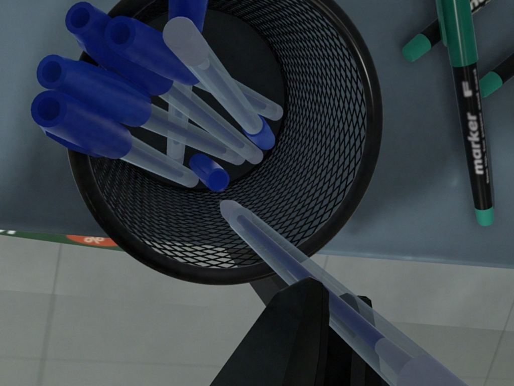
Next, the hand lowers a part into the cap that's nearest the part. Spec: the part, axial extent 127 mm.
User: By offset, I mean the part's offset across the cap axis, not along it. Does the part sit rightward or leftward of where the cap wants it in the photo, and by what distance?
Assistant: Leftward, 5.3 mm
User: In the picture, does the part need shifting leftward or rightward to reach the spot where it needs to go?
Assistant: It needs shifting rightward.
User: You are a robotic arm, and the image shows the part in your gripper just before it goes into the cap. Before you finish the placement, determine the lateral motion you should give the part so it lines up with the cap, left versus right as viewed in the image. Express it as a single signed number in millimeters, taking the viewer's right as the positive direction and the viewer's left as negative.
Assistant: +5.3 mm
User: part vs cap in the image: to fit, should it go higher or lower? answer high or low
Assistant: high
